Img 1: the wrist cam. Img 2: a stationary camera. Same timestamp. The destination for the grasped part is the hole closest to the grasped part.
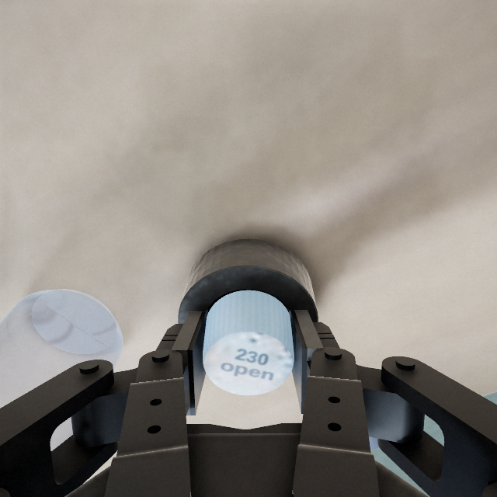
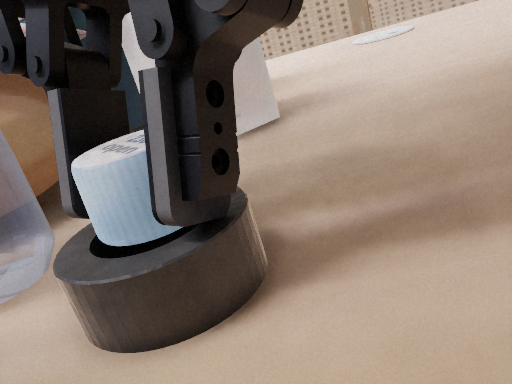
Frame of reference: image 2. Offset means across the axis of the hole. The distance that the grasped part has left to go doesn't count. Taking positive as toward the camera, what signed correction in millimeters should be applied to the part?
+1 mm

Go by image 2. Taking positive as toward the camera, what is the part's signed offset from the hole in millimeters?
-1 mm

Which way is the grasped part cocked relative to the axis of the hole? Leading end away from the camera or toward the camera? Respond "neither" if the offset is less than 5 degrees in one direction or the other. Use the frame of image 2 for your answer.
neither
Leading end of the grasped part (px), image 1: (248, 323)
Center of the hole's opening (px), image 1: (247, 325)
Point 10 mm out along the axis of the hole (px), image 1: (247, 342)
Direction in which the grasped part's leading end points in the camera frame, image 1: [0.00, -0.50, 0.87]
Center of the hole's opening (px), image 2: (151, 223)
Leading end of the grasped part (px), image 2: (156, 216)
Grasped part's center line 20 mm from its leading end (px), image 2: (131, 151)
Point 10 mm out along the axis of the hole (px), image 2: (139, 192)
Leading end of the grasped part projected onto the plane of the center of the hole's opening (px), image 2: (157, 219)
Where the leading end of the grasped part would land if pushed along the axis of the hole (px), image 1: (248, 321)
